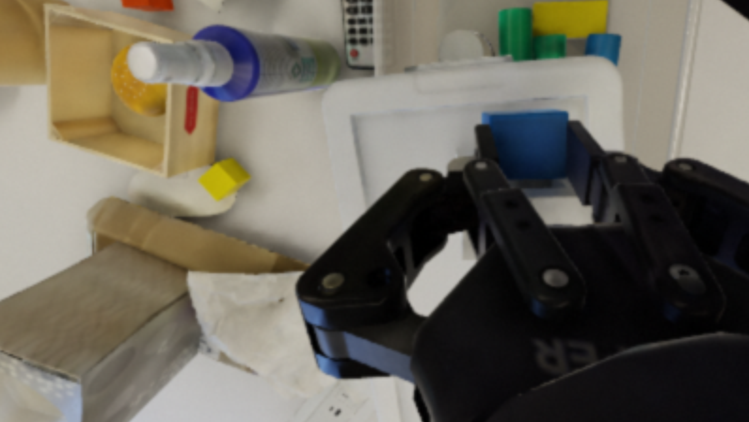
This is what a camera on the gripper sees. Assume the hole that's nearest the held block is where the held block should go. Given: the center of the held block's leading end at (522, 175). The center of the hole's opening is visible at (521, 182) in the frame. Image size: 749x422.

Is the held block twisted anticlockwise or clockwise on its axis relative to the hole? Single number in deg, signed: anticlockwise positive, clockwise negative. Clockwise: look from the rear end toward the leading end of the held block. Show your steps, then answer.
Across its leading end, its midline runs from (483, 177) to (562, 174)
Matched to the hole, that would run from (483, 177) to (562, 174)
So it's rolled about 0°
Answer: 0
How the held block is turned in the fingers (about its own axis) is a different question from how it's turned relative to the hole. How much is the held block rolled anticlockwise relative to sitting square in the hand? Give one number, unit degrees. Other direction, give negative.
1
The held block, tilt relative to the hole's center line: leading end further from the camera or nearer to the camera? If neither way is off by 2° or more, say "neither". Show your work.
If it were straight, the held block would be seen about 74° from end-on
It's seen about 75° from end-on
Its rear end leans 75 - 74 = 1° further from the camera, so its leading end points nearer to the camera
Answer: neither
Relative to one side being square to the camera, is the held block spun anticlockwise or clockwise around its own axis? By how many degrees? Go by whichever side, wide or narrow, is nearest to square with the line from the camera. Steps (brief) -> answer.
Across its leading end, its midline runs from (483, 177) to (562, 174)
Square to the camera, that would run from (483, 175) to (563, 176)
So it's rolled about 11° anticlockwise
Answer: 11° anticlockwise
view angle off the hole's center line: 73°
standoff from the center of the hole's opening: 2.7 mm
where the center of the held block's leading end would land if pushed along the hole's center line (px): (522, 181)
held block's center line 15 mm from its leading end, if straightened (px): (524, 144)
